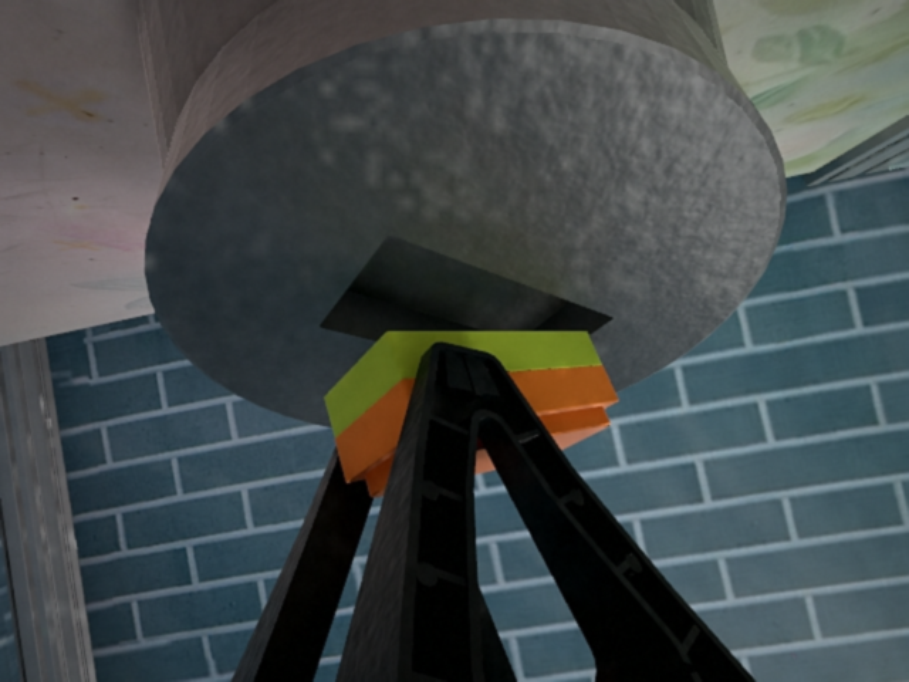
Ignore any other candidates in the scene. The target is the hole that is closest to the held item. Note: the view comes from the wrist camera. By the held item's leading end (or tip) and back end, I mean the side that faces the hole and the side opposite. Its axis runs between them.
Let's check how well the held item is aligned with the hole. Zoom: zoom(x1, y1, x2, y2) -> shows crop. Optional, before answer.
zoom(150, 70, 690, 610)
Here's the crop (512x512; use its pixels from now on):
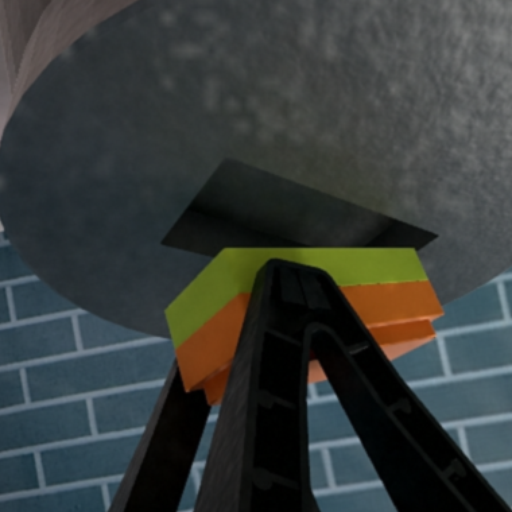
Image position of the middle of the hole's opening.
(305, 239)
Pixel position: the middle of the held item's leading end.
(298, 277)
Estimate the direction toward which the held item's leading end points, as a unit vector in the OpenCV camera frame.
[-0.32, -0.87, 0.36]
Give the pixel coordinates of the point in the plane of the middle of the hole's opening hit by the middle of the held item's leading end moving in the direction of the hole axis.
(293, 241)
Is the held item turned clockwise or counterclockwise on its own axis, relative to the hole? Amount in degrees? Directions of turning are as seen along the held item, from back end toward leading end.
0.2° counterclockwise
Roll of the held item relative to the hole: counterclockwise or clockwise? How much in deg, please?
0.2° counterclockwise
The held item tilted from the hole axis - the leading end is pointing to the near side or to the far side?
Near side
